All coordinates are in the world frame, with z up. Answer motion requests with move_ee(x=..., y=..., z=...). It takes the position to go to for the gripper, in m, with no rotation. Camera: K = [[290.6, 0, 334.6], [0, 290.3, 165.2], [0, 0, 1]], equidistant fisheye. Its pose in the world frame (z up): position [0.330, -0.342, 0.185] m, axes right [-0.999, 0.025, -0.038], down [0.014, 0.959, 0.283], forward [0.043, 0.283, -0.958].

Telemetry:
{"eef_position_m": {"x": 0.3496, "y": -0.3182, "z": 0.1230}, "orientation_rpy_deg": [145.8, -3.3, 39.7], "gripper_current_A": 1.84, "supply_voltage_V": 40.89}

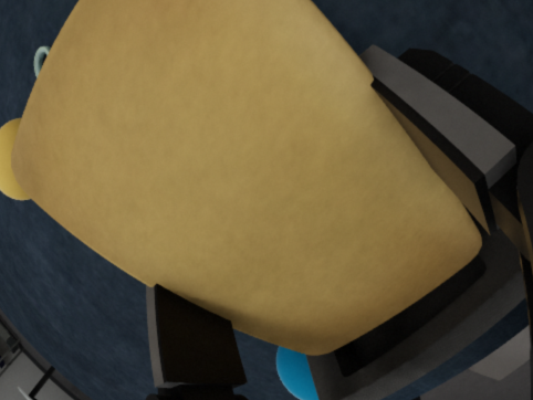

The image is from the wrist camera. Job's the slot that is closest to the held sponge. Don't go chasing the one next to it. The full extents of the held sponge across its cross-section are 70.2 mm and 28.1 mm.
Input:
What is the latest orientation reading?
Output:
[145.8, -3.3, 39.7]

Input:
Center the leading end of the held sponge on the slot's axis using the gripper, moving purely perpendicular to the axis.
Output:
move_ee(x=0.3524, y=-0.3126, z=0.1262)
